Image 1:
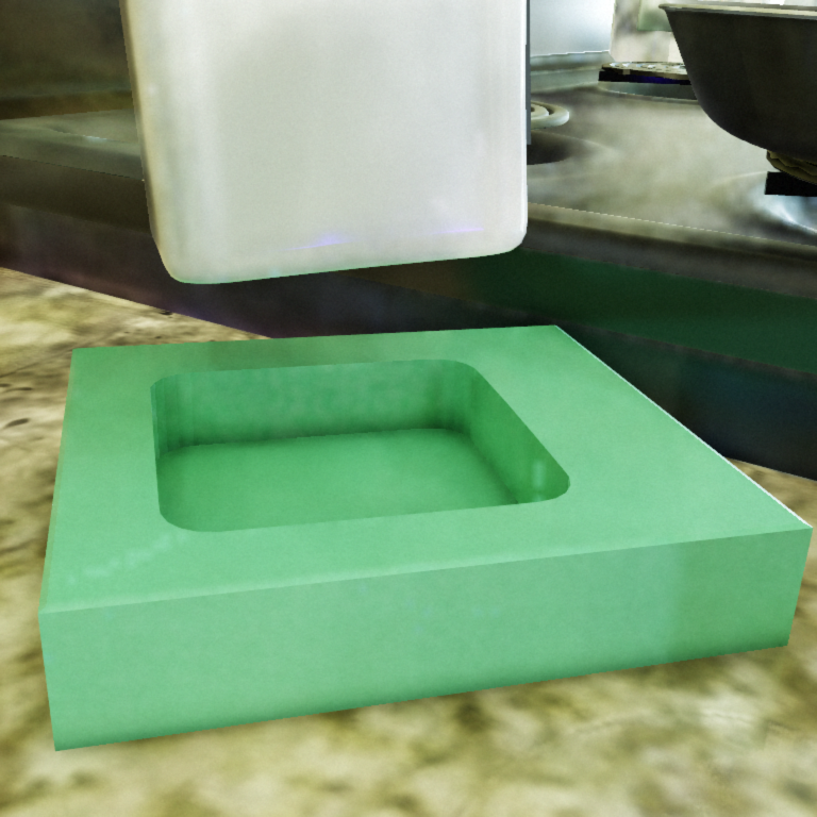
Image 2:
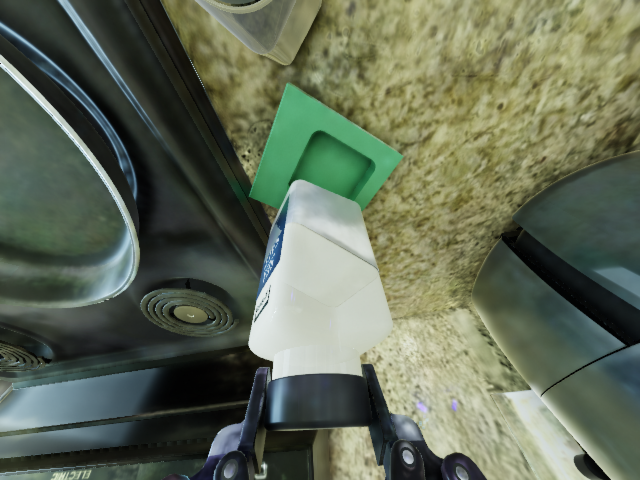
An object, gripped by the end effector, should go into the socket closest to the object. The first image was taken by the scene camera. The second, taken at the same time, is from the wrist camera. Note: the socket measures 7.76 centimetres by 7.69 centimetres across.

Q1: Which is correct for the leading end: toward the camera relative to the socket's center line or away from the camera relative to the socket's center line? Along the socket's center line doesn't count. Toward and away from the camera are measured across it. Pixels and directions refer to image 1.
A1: Away
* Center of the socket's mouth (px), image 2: (330,179)
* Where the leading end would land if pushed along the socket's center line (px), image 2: (313,203)
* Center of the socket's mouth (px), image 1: (345,428)
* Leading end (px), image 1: (327,248)
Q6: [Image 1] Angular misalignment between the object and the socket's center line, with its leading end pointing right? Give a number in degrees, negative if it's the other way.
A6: 5
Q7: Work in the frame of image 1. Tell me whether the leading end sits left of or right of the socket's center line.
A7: Left
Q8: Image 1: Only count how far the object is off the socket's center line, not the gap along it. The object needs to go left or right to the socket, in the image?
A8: Right
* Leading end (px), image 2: (314,216)
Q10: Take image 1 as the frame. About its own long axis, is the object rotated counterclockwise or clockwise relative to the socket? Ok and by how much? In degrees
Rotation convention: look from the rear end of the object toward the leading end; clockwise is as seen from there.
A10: 1° counterclockwise
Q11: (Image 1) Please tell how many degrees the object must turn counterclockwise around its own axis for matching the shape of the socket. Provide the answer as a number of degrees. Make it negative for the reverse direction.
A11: -1
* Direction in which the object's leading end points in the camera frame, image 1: [0.06, 0.95, 0.29]
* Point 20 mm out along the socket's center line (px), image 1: (346,337)
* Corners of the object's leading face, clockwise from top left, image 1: (156,245), (431,220), (537,252), (173,290)
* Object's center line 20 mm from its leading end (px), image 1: (319,159)
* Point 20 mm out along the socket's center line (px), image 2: (331,186)
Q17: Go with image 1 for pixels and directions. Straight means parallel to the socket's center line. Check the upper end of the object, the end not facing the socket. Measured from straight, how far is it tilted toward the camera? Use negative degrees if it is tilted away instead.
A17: -6°
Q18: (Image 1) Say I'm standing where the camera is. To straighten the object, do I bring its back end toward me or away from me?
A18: Toward
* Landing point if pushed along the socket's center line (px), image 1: (326,370)
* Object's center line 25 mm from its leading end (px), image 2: (314,233)
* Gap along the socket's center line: 29.7 mm
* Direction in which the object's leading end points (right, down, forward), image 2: [-0.04, -0.73, 0.69]
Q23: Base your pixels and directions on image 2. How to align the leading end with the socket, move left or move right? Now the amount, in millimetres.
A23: 21.0 mm right
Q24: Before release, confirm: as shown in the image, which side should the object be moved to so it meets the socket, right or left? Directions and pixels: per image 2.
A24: Right
